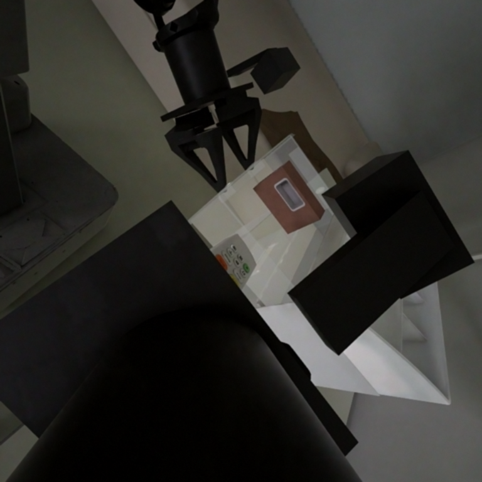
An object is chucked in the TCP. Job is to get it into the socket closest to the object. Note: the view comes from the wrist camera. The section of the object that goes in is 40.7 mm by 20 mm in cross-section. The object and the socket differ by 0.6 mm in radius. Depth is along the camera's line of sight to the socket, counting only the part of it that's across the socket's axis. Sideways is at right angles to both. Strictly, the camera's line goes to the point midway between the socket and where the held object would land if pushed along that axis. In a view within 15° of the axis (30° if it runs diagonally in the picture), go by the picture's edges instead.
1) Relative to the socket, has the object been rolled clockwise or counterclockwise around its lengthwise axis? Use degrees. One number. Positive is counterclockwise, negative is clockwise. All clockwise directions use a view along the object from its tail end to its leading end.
-6

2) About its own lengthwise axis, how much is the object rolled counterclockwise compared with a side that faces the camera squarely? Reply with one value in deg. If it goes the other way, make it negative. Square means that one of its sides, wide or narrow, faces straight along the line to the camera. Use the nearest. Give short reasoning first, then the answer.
Across its leading end, its midline runs from (235, 239) to (249, 261)
Square to the camera, that would run from (232, 241) to (252, 259)
So it's rolled about 21° clockwise
Final answer: -21

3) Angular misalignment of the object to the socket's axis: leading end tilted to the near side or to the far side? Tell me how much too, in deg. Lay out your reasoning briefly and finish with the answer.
If it were straight, the object would be seen about 51° from end-on
It's seen about 41° from end-on
Its tail end leans 51 - 41 = 10° to the near side, so its leading end points to the far side
Final answer: Far side, 10 degrees

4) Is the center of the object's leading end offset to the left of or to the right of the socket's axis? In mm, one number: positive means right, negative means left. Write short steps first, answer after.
Leading end at (242, 250), socket at (289, 195)
Gap along the axis ≈ 130.2 mm
Pushed straight in, it lands at (288, 194)
Its miss has a component of 1.7 px left
Scale that way ≈ 0.72 px/mm
Offset = 1.7 / 0.72 = 2.4 mm
Final answer: -2.4

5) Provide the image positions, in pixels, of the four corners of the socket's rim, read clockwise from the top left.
(274, 186), (286, 179), (304, 203), (292, 210)

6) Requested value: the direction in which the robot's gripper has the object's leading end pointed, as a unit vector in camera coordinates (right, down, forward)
[0.45, -0.46, 0.77]

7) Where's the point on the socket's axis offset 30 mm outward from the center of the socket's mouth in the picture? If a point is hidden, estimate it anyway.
(281, 205)
